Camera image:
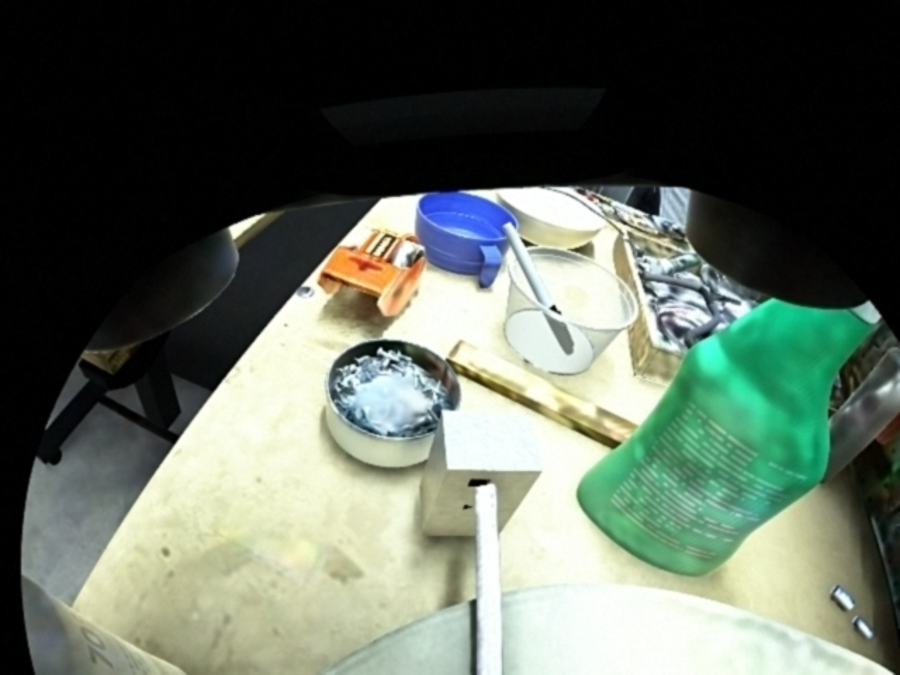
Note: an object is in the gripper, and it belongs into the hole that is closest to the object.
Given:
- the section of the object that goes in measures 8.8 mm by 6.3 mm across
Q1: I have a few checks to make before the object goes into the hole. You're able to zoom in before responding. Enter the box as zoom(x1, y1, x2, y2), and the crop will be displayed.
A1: zoom(420, 430, 570, 580)
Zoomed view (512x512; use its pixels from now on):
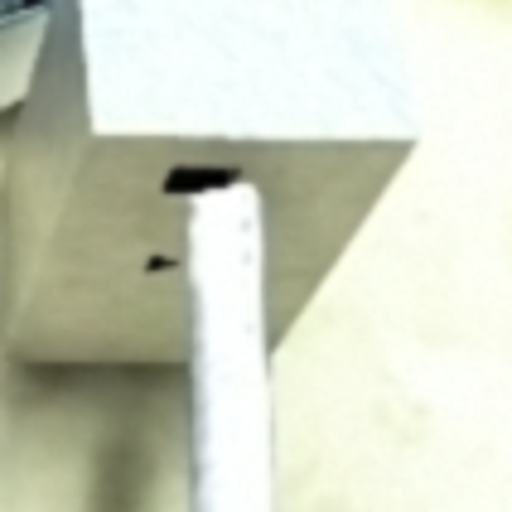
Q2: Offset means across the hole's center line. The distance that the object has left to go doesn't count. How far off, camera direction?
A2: 7 mm too close to the camera.
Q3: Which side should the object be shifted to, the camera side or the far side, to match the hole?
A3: The far side, 7 mm.
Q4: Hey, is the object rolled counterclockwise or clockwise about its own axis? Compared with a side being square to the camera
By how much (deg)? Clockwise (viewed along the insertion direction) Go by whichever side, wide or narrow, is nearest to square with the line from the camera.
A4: Unclear from this view: somewhere between 12° counterclockwise and 45° counterclockwise. I'd look again from closer, or from another side.
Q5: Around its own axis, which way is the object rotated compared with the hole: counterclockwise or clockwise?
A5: Counterclockwise
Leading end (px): [226, 197]
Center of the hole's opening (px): [201, 180]
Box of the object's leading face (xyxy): [186, 180, 266, 214]
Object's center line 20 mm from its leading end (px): [230, 335]
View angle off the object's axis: 61°
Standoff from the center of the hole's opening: 7 mm
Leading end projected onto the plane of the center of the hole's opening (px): [219, 151]
